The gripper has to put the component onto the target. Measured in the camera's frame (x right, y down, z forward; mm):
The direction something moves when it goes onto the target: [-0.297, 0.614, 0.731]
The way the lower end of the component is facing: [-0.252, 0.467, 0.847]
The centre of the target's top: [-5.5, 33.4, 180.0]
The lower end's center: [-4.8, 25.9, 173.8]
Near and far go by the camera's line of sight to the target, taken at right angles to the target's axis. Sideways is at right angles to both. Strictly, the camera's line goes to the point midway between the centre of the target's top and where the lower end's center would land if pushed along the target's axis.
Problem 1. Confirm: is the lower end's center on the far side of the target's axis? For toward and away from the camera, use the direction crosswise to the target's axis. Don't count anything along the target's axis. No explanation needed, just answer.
yes
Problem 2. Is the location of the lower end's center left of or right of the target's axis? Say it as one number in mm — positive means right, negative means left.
-2.7
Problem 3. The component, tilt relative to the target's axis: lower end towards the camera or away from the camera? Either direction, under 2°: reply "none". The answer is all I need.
away
